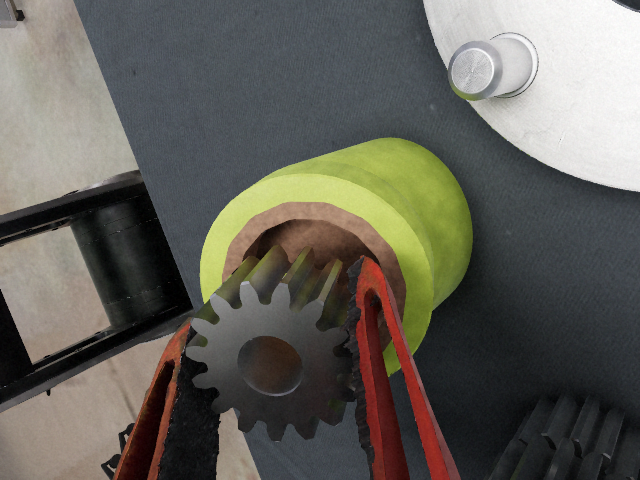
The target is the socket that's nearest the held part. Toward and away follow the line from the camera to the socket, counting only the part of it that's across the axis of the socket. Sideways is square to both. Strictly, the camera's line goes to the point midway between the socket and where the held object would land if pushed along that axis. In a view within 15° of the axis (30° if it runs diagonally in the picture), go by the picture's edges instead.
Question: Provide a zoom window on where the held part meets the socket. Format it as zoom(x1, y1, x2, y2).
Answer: zoom(190, 160, 510, 480)
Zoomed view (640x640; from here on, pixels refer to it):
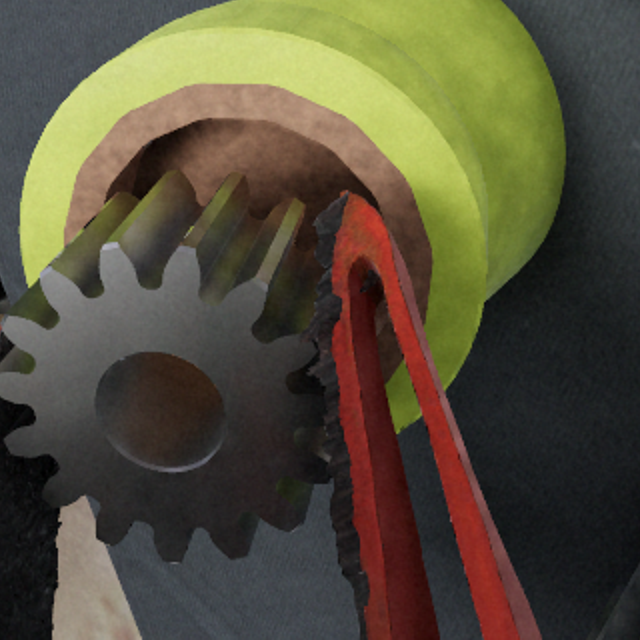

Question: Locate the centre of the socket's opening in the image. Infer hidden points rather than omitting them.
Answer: (241, 264)

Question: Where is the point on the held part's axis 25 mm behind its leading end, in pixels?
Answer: (161, 411)

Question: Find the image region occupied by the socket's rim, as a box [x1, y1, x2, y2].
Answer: [95, 118, 393, 397]

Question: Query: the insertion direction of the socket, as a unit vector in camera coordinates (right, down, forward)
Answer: [0.21, -0.32, 0.92]

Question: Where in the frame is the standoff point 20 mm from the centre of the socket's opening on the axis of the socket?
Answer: (205, 330)

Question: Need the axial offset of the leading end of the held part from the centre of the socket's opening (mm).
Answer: 6.8 mm

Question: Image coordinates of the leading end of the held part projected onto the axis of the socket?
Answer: (230, 285)

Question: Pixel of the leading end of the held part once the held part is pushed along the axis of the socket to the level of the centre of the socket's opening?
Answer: (225, 291)

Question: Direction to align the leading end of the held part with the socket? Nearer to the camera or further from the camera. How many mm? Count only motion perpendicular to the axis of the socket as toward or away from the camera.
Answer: Nearer, 5.1 mm

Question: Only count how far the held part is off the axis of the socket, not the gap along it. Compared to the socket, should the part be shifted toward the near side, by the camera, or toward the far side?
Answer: Toward the near side, 5.1 mm.

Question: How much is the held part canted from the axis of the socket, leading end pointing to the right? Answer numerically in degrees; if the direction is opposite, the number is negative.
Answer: 0

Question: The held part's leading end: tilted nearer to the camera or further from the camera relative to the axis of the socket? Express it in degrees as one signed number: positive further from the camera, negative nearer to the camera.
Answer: 0
